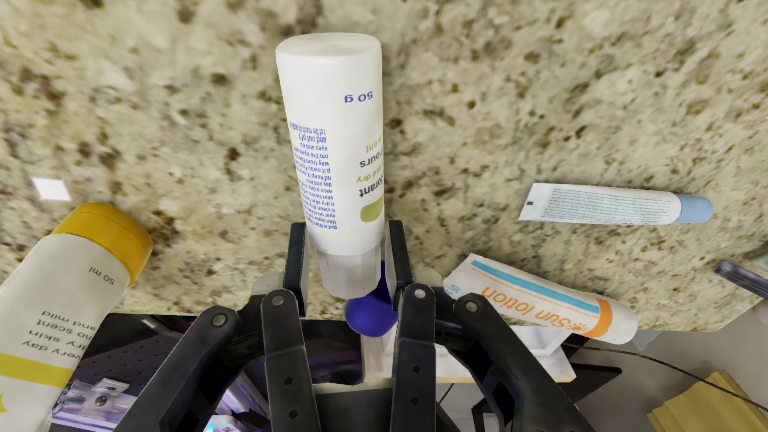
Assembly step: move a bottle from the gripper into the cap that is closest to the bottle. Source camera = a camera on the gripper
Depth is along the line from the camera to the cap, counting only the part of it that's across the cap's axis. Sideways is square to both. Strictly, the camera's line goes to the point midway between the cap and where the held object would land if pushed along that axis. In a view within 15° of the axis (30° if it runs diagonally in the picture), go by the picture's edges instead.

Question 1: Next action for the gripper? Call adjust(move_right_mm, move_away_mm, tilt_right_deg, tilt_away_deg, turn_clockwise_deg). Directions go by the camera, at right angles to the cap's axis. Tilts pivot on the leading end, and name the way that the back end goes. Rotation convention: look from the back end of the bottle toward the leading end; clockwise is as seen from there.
adjust(20.5, 23.7, 21, 11, 0)

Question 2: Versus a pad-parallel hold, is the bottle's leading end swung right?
Yes
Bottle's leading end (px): [351, 275]
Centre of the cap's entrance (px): [388, 282]
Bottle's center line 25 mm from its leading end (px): [348, 242]
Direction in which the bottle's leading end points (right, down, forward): [0.00, 0.78, 0.62]
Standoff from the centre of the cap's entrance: 11.7 mm
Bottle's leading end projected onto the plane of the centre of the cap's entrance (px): [344, 288]
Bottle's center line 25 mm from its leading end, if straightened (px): [368, 244]
